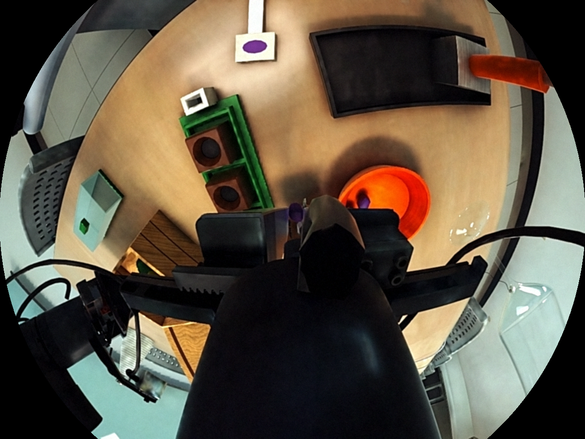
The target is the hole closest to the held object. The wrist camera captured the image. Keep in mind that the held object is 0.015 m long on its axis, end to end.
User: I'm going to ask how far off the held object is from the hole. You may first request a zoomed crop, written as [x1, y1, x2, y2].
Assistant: [250, 180, 350, 280]
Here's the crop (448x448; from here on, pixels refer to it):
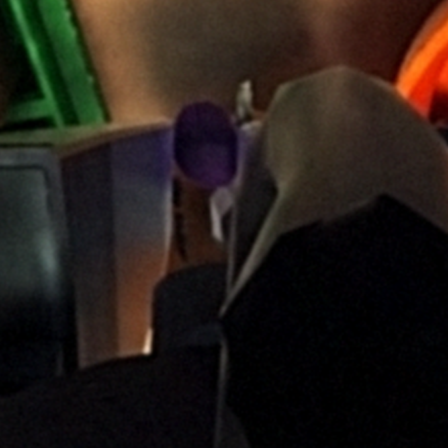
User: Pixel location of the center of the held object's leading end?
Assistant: (219, 177)
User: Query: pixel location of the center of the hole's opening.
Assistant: (254, 208)
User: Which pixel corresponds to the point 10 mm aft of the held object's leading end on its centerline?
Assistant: (203, 135)
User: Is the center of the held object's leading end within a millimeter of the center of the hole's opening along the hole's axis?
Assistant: no
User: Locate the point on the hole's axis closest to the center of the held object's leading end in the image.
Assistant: (245, 184)
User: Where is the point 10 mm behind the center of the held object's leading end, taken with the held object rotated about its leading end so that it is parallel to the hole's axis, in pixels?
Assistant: (206, 147)
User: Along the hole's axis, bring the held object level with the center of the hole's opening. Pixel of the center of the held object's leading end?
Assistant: (230, 201)
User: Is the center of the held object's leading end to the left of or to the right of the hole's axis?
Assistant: left
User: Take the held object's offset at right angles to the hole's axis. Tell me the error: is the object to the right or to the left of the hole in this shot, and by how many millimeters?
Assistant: To the left, 4 millimeters
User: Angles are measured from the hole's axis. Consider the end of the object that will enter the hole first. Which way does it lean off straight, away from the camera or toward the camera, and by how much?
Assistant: Toward the camera, 16°
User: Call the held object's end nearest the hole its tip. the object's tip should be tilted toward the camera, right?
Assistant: no
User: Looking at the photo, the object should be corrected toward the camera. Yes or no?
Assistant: Yes
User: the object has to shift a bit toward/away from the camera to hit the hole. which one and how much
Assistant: toward, 3 mm
